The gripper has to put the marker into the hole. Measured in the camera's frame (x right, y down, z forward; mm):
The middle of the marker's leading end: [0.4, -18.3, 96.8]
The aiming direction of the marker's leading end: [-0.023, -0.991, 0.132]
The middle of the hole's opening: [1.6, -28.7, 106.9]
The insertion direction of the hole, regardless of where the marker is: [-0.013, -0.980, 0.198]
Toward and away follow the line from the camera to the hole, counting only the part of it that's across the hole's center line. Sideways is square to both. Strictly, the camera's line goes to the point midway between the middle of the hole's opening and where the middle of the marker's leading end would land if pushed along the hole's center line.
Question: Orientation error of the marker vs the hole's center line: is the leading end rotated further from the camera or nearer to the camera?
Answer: Nearer

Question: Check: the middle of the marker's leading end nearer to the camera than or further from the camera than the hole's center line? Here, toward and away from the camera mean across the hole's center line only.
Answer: Nearer

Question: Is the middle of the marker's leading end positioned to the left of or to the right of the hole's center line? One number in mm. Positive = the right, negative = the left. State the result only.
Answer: -1.2

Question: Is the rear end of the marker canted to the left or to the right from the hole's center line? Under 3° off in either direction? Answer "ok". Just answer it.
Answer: ok
